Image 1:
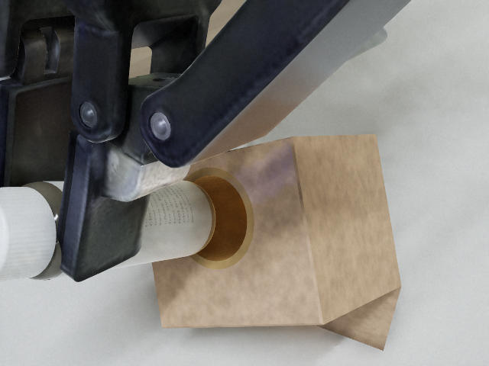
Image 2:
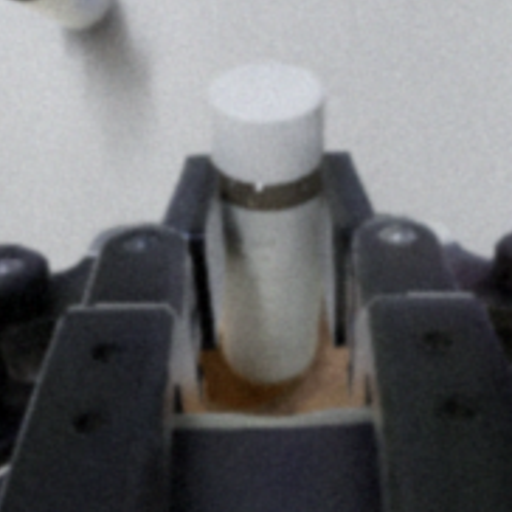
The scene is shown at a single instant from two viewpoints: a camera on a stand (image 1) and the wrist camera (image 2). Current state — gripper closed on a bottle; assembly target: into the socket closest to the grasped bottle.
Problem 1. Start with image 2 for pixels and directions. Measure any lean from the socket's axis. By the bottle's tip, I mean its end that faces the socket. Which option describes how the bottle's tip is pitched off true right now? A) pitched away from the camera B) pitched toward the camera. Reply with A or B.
A
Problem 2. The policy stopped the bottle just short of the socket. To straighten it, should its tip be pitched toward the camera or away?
Its tip should be pitched toward the camera.
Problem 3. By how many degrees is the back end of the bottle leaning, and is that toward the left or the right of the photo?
2°, toward the left.
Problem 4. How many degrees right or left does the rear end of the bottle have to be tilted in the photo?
2° right.
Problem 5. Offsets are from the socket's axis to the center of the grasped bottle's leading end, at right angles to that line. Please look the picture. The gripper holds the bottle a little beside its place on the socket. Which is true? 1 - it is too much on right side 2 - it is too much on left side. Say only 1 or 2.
1
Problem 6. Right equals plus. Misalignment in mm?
7 mm
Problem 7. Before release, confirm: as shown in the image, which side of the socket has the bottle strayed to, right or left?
Right
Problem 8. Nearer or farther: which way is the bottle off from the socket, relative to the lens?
Farther
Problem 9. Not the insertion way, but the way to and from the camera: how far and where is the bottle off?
4 mm too far from the camera
